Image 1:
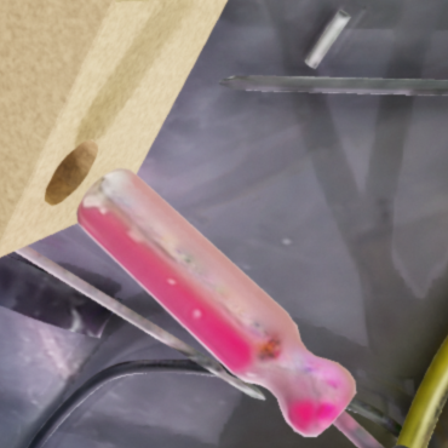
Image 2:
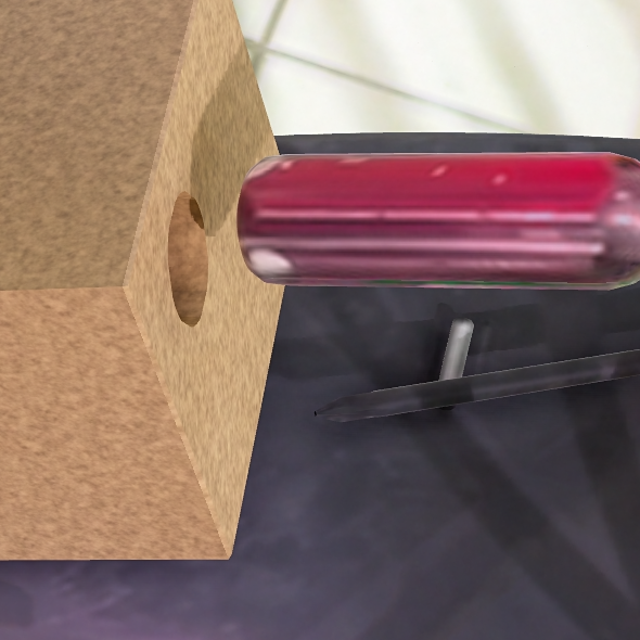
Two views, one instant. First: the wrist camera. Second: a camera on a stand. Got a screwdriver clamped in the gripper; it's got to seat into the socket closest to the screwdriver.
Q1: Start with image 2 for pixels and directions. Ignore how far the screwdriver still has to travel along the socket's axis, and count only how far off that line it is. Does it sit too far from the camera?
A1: No.

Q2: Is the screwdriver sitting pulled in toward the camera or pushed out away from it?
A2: Pulled in toward the camera, 1.2 mm.

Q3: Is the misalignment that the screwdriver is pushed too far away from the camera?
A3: No

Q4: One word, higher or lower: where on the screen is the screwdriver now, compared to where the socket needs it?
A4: higher

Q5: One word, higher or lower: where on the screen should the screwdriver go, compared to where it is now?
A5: lower

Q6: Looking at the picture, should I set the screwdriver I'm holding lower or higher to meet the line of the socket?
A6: lower

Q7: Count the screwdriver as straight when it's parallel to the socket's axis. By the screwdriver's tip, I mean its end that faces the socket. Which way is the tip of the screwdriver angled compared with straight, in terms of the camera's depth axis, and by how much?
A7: Away from the camera, 5°

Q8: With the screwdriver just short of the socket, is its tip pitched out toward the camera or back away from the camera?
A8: Back away from the camera

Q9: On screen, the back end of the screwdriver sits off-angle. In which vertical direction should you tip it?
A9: Up

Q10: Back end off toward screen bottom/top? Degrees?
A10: Toward screen bottom, 3°

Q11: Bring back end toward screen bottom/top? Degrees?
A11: Toward screen top, 3°
